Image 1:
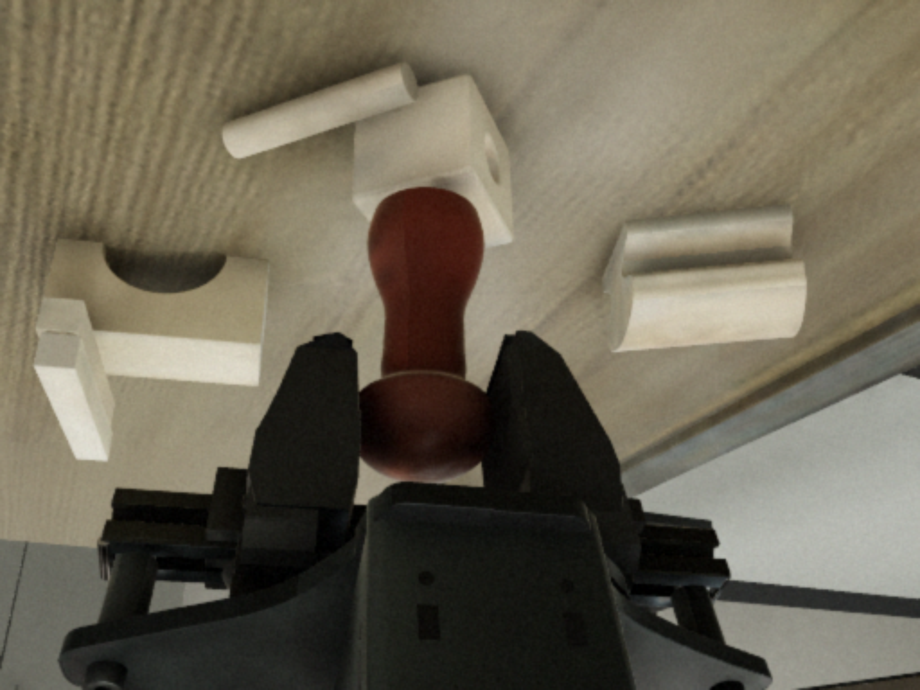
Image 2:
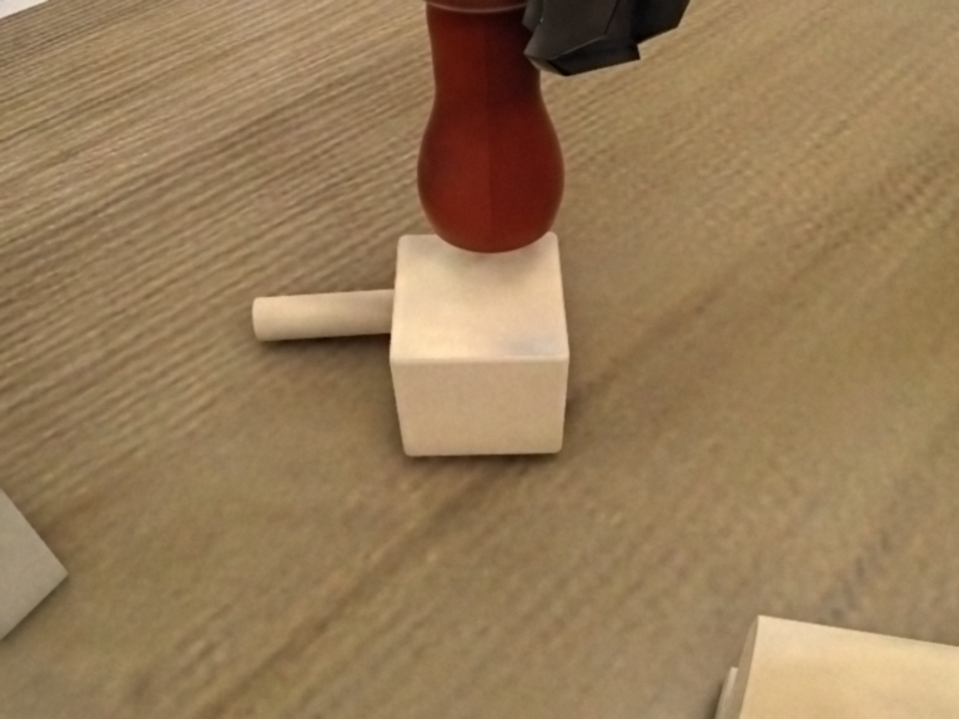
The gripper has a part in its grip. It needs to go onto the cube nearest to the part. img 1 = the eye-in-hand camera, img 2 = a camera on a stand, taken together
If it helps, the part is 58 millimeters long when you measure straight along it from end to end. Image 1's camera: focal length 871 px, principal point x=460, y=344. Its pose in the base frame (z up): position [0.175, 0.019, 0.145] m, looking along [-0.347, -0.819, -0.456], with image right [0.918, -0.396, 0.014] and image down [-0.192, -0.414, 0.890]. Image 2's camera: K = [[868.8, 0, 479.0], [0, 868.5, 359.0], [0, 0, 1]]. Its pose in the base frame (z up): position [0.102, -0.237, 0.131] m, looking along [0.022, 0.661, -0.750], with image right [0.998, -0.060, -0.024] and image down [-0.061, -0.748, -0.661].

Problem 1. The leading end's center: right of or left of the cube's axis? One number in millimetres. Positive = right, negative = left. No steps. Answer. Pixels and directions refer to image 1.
-2.0
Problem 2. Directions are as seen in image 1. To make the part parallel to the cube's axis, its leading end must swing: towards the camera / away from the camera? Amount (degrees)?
away, 0.4°
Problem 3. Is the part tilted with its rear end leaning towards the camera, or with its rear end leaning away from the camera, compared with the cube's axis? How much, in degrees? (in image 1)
away, 0.4°
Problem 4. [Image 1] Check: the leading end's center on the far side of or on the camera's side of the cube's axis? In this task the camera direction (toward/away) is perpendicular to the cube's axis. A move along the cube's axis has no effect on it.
camera's side
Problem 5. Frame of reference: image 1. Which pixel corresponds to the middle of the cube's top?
x=435, y=224
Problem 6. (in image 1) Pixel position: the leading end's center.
x=426, y=217
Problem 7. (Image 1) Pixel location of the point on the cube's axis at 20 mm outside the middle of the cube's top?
x=435, y=299
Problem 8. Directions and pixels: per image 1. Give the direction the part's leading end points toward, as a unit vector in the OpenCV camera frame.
[0.00, -0.89, 0.45]
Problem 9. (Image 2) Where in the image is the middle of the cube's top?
x=478, y=287
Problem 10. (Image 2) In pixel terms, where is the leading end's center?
x=491, y=211
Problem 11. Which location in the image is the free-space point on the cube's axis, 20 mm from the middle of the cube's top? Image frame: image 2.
x=475, y=192
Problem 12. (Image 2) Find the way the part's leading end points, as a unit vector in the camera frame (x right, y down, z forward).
[0.04, 0.66, 0.75]
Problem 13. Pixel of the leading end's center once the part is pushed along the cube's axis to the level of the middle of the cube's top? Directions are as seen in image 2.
x=492, y=241
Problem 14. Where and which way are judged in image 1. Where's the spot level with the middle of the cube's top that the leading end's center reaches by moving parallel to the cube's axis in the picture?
x=426, y=192
